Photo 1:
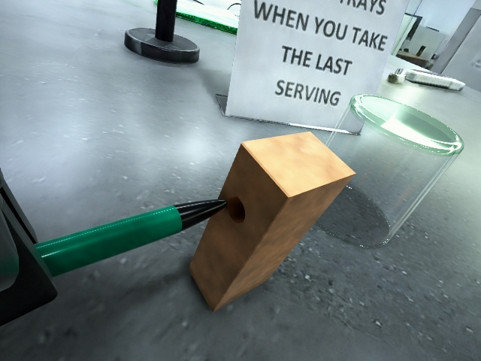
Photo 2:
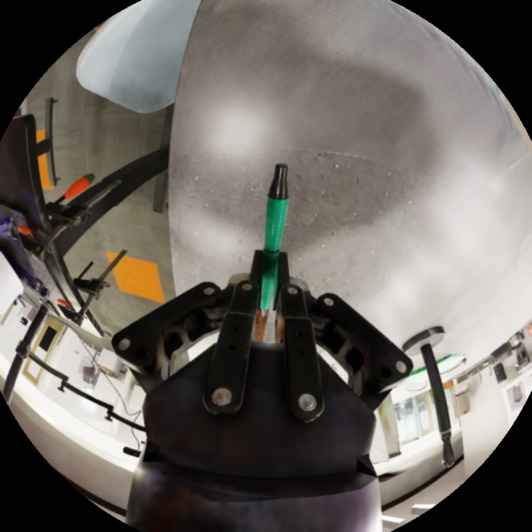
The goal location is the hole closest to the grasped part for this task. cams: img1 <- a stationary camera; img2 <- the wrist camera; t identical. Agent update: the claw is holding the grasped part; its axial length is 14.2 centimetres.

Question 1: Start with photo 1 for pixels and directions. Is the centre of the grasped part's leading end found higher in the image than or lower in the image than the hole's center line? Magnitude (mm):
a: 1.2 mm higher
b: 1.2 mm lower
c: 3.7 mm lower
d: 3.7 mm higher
d
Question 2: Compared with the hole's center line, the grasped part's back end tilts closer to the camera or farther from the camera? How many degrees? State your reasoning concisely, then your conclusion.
If it were straight, the grasped part would be seen about 57° from end-on
It's seen about 54° from end-on
Its back end leans 57 - 54 = 3° closer to the camera, so its leading end points farther from the camera
Final answer: closer, 3°
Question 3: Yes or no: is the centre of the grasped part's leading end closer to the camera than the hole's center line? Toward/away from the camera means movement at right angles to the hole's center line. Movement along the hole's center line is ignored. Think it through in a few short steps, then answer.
Photo 1: leading end at (224, 203), hole at (236, 209)
Photo 2: leading end at (262, 317), hole at (255, 319)
Let g be the gap along the axis, d the offset away from photo 1's camera, and s the offset downward in photo 1
s ≈ -3.7 mm
In photo 1 it looks 3.7 mm out along the axis: 0.82 g + 0.57 d + 0.01 s = 3.7
In photo 2 it looks 6.6 mm across the axis (right is positive): 0.59 d - 0.81 s = 6.6
Solving: g = 0.3 mm, d = 6.1 mm
Final answer: no
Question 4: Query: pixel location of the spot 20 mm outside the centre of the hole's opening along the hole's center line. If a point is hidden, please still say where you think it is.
(190, 224)
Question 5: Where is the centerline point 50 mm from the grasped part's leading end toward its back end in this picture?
(87, 246)
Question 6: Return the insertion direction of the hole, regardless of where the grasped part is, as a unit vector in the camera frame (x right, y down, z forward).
[0.77, -0.20, 0.61]
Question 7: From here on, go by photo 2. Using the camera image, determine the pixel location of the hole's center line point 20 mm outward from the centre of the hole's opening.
(257, 307)
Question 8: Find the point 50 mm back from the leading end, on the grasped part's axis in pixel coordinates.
(267, 284)
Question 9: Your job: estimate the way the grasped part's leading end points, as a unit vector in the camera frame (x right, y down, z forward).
[-0.08, 0.71, 0.70]
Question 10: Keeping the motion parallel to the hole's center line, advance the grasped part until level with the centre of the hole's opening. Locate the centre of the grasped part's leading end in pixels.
(262, 318)
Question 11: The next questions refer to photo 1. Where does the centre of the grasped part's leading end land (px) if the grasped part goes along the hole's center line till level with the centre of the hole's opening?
(224, 203)
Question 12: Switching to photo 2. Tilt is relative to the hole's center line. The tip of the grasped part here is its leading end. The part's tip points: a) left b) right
b
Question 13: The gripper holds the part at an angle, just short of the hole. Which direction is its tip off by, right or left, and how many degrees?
Right, 2 degrees
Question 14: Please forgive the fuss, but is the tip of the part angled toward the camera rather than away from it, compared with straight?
No
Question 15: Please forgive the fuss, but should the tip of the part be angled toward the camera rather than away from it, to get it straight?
Yes
